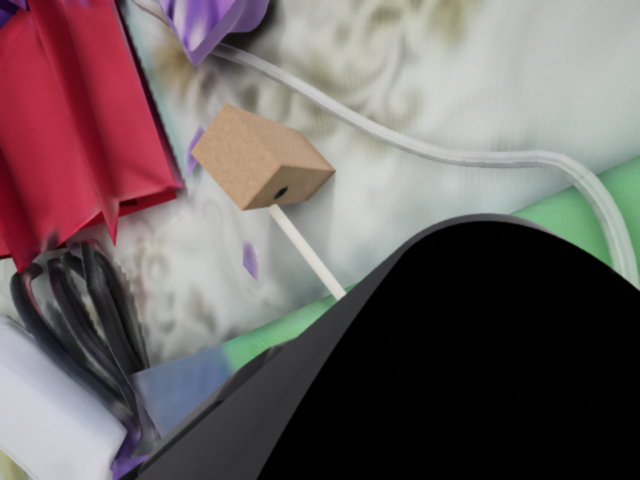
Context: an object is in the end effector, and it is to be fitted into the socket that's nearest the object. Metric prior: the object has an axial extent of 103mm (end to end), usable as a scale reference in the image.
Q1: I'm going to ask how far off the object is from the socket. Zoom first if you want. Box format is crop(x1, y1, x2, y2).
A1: crop(210, 160, 330, 280)
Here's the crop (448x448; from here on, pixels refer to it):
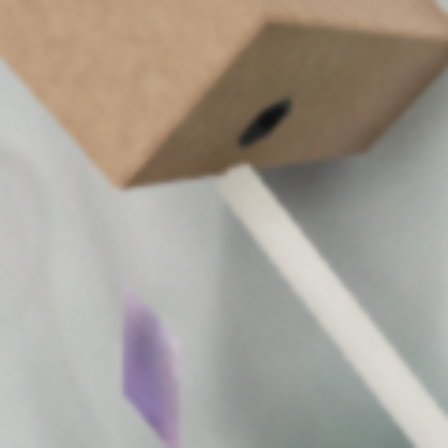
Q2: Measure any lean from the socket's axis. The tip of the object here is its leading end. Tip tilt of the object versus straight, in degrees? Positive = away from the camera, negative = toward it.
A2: +9°
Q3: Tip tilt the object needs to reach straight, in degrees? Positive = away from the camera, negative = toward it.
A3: -9°
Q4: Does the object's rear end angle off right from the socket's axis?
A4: No
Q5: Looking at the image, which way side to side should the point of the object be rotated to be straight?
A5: Left
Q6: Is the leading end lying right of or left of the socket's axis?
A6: Left
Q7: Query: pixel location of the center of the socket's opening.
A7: (265, 123)
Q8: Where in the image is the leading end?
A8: (232, 176)
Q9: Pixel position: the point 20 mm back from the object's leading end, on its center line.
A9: (355, 335)
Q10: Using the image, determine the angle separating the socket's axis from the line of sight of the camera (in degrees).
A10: 74
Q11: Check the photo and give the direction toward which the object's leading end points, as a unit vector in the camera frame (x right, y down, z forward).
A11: [-0.60, -0.76, 0.25]
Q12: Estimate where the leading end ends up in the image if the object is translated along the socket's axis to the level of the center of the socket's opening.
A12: (221, 163)
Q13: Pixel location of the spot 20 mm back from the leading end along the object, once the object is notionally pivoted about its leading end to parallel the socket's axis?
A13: (369, 330)
